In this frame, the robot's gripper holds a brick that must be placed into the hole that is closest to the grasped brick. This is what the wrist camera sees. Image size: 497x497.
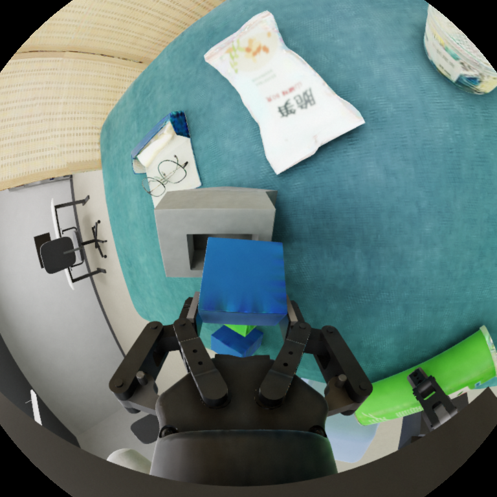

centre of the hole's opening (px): (222, 252)
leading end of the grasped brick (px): (243, 251)
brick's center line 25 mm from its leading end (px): (243, 276)
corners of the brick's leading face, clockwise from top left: (208, 236), (283, 242), (273, 264), (209, 260)
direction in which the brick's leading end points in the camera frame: [0.01, -0.83, 0.56]
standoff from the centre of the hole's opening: 14.0 mm
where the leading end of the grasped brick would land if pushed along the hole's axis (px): (242, 243)
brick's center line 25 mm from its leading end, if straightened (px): (246, 269)
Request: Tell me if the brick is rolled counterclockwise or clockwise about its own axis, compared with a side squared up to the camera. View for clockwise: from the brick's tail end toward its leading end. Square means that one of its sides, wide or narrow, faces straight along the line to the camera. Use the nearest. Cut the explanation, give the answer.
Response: clockwise
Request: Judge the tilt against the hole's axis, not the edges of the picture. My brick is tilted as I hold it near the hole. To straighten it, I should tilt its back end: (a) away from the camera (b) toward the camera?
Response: b
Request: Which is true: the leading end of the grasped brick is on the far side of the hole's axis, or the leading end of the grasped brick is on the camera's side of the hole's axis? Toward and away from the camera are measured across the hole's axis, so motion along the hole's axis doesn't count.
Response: camera's side
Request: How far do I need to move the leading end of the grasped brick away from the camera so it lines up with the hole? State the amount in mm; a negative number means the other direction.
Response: 8.8
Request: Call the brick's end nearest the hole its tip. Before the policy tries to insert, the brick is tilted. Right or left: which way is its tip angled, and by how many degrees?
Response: Right, 7.1 degrees
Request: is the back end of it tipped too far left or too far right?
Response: left
